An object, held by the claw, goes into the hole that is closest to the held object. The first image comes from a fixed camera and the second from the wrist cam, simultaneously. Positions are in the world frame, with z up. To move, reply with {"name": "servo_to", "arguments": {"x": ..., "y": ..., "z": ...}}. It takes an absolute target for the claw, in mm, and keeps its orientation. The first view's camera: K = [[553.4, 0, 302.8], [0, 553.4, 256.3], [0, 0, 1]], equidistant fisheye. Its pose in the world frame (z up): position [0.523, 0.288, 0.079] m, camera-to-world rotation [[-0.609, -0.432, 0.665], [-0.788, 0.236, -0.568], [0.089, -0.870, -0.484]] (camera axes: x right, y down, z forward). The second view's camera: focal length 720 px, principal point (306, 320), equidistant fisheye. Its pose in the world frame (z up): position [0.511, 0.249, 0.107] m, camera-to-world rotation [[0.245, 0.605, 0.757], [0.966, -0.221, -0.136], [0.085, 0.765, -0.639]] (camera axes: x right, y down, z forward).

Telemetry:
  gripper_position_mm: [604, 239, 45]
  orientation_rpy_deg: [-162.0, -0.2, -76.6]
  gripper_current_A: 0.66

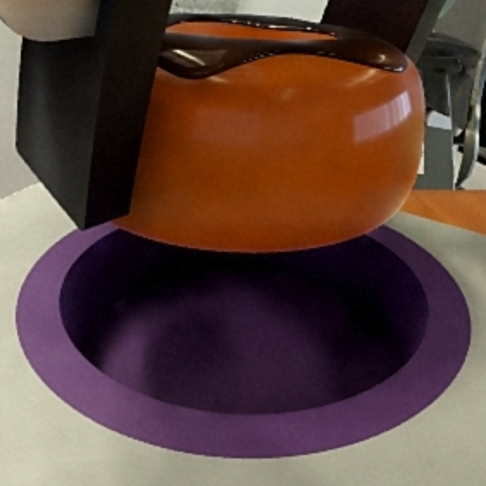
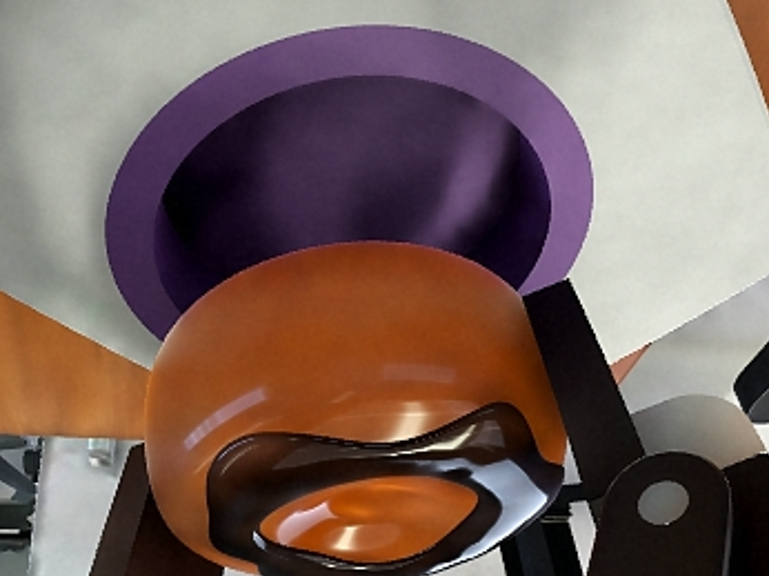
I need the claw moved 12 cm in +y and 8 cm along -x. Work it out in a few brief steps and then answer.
Now at [604, 239, 45]
Move by [-80, 120, 0]
x: 604 - 80 = 524
y: 239 + 120 = 359
z: 45 + 0 = 45
=> {"name": "servo_to", "arguments": {"x": 524, "y": 359, "z": 45}}

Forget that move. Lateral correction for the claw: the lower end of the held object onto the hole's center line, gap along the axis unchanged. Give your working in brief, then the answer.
Now at [604, 239, 45]
Move by [-12, 6, 0]
x: 604 - 12 = 592
y: 239 + 6 = 245
z: 45 + 0 = 45
=> {"name": "servo_to", "arguments": {"x": 592, "y": 245, "z": 45}}

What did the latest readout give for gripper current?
0.66 A
